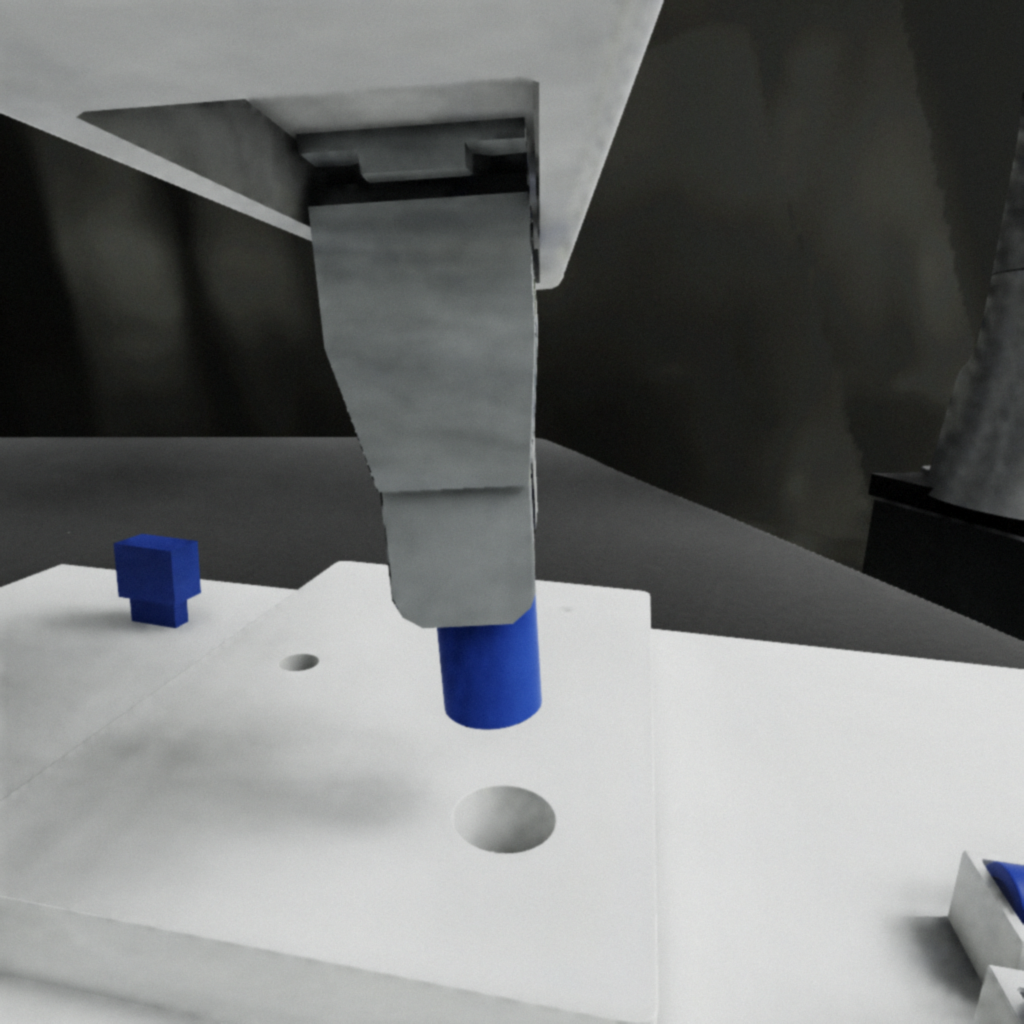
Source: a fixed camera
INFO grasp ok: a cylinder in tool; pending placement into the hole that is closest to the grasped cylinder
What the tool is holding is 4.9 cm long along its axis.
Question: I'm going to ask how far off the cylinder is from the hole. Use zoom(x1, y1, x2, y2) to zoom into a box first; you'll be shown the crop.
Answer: zoom(350, 620, 660, 930)
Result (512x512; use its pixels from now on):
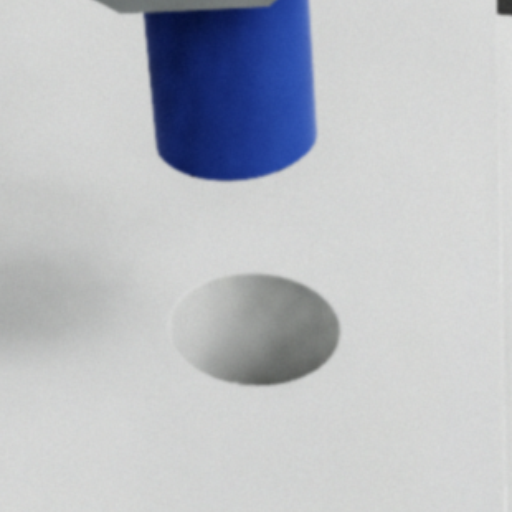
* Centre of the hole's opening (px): (254, 324)
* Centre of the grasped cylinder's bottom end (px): (237, 140)
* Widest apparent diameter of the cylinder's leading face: 161 px
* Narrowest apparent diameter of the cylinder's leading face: 81 px
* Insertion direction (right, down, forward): [-0.04, 0.97, 0.24]
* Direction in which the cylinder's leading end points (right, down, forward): [0.06, 0.97, 0.24]
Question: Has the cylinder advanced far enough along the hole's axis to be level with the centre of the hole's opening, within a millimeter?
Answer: No
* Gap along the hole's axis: 18.9 mm
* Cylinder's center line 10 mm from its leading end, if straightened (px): (240, 46)
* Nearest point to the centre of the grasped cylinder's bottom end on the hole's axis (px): (262, 154)
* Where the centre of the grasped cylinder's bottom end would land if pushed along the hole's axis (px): (230, 307)
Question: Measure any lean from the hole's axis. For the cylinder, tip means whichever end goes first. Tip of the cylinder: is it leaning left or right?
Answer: Right.
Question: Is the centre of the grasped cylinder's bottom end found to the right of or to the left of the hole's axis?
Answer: Left
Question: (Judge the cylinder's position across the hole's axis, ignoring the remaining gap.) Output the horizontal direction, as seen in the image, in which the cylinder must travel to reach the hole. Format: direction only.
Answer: right
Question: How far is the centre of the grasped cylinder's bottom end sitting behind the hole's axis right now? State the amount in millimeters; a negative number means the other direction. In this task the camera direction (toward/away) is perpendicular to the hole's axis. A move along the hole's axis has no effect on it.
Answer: 2.5
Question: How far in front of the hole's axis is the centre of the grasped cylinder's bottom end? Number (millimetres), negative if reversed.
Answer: -2.5
